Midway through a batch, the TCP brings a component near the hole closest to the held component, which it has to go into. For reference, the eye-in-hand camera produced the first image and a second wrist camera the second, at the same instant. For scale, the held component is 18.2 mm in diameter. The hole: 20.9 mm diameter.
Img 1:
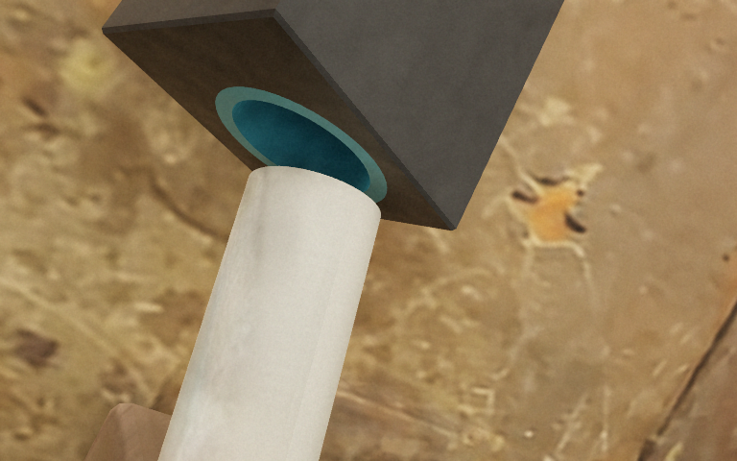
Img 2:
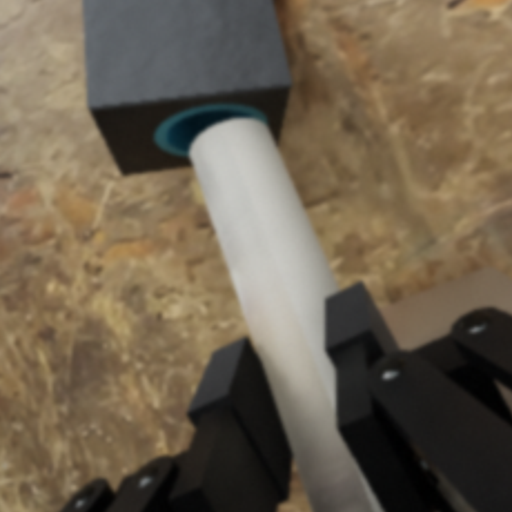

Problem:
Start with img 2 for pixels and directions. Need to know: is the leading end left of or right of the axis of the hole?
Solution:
Right
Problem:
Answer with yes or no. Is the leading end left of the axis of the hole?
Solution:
No
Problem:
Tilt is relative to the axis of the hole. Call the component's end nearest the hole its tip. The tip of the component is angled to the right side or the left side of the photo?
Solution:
It is angled to the left side.
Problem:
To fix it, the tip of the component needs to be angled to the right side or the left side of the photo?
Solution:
It needs to be angled to the right side.
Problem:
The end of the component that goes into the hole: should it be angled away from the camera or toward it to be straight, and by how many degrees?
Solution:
Toward the camera, 8°
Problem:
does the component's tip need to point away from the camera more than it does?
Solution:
no
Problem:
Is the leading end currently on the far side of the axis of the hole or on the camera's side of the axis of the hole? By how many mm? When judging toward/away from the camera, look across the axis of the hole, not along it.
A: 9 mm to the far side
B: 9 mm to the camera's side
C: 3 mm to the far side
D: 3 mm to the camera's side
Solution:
D
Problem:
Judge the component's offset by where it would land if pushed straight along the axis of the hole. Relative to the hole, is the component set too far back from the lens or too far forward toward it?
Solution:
Too far forward toward the lens, 3 mm.
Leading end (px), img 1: (315, 196)
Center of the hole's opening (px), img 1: (300, 150)
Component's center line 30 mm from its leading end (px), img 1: (250, 423)
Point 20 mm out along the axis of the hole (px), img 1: (226, 278)
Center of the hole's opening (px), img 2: (212, 132)
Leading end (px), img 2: (229, 143)
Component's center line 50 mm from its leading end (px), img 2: (318, 373)
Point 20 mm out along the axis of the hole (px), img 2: (225, 215)
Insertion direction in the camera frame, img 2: [-0.18, -0.90, 0.39]
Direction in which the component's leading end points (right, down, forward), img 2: [-0.34, -0.80, 0.49]
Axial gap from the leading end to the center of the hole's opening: 5 mm
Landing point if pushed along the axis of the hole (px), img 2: (226, 124)
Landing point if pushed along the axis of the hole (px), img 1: (332, 166)
